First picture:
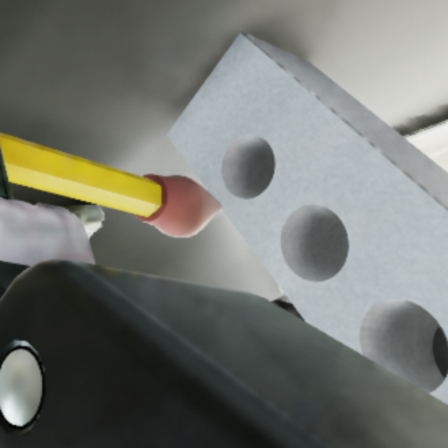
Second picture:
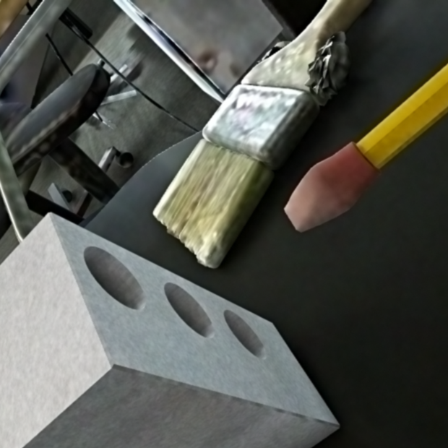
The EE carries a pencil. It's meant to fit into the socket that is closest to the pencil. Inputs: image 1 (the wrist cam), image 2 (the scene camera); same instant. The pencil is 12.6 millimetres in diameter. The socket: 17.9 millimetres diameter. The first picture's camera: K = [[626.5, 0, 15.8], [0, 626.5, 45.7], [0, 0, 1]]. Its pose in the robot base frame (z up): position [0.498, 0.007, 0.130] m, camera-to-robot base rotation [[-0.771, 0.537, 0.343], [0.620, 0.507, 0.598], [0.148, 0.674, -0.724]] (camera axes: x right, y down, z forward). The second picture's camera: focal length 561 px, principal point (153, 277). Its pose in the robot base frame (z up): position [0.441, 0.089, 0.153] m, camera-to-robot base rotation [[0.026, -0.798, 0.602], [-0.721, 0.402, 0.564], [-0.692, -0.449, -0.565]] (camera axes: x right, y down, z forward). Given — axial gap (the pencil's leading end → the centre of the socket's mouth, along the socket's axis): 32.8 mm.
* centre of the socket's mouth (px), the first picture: (312, 242)
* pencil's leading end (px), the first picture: (210, 215)
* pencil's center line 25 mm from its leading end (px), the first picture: (136, 194)
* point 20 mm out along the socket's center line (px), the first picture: (256, 228)
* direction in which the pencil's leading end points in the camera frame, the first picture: [0.76, 0.32, 0.57]
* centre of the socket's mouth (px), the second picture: (189, 309)
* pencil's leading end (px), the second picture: (291, 221)
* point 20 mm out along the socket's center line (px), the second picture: (249, 257)
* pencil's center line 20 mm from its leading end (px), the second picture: (361, 161)
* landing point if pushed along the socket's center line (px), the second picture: (192, 308)
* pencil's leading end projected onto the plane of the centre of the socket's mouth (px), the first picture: (305, 239)
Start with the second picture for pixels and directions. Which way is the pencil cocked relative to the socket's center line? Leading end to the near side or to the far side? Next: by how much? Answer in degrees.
far side, 9 degrees
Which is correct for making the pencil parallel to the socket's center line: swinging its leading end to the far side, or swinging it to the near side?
near side
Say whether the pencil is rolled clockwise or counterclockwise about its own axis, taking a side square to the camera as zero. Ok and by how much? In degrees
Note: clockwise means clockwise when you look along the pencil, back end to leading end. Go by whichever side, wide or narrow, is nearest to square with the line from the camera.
clockwise, 34 degrees
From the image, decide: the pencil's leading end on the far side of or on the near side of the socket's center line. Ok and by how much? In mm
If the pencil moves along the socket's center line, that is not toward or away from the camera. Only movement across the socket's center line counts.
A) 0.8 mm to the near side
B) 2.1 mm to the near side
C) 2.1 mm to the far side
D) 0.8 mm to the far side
C
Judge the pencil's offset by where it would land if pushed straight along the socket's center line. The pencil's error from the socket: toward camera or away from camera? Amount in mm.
Away from camera, 2.1 mm.
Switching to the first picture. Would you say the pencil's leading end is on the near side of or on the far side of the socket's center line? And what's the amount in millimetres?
far side, 2.1 mm
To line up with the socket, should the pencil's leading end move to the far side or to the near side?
near side
